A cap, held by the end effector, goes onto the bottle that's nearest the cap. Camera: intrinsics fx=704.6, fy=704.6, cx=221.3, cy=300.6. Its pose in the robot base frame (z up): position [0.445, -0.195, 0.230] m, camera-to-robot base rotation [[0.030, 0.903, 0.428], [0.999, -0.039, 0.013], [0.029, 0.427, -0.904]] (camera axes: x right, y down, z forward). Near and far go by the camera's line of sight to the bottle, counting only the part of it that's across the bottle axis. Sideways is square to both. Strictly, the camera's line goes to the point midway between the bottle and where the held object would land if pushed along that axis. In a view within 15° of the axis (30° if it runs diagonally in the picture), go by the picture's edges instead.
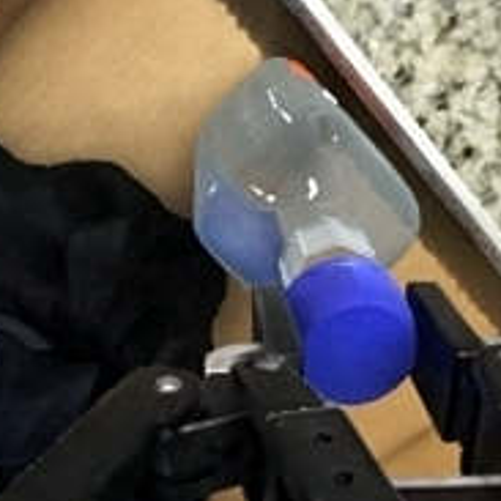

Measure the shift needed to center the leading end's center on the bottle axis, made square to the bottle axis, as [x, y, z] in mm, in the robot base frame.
[-3.1, 0.7, 0.0]
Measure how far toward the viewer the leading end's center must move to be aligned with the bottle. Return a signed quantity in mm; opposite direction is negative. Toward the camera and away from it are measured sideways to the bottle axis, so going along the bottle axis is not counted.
2.6
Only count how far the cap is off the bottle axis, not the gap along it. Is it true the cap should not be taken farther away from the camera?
Yes
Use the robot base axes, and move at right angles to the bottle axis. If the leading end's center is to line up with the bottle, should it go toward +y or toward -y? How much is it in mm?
0.7 mm +y
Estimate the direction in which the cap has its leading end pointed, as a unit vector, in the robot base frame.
[0.03, -0.01, -1.00]
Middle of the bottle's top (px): (335, 286)
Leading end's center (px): (339, 315)
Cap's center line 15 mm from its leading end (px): (352, 342)
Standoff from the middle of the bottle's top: 10.6 mm
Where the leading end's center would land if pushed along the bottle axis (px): (332, 297)
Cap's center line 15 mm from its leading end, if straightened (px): (351, 344)
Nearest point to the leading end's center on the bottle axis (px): (343, 303)
